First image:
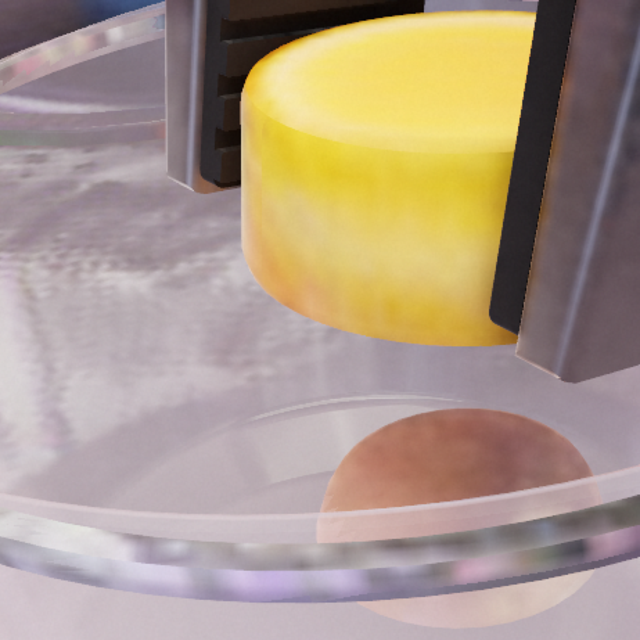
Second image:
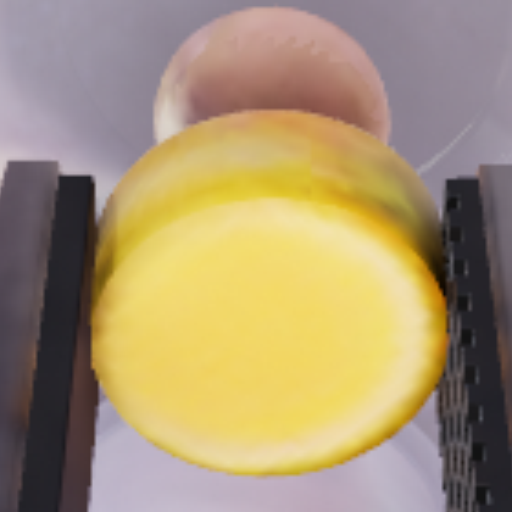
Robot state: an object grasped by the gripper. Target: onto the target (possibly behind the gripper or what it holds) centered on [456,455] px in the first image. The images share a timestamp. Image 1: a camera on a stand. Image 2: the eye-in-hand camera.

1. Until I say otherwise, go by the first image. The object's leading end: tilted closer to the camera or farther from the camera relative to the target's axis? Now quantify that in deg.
3 degrees closer
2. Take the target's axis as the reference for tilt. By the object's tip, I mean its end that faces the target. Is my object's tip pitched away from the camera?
No.
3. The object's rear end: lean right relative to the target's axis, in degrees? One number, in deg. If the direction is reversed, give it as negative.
3
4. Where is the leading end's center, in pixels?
[453, 253]
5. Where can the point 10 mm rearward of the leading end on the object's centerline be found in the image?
[460, 127]
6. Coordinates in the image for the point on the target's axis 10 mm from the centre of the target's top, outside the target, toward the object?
[456, 355]
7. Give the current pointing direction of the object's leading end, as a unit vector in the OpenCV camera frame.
[0.09, 0.80, 0.59]
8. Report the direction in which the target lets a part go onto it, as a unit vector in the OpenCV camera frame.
[0.15, 0.78, 0.61]
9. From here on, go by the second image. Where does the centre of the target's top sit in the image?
[273, 155]
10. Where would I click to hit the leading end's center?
[270, 250]
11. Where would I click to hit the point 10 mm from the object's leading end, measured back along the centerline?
[268, 315]
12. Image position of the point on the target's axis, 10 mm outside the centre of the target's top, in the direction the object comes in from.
[272, 204]
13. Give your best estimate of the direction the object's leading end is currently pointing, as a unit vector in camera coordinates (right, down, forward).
[-0.06, -0.58, 0.81]
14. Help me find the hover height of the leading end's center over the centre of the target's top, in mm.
19
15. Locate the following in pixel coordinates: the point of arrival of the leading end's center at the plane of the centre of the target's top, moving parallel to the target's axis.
[274, 153]
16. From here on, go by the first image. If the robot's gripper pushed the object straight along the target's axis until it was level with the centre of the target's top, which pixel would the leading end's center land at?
[453, 456]
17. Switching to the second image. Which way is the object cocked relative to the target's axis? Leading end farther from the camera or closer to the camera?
Closer
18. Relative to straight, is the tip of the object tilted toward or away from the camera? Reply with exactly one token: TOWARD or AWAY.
TOWARD
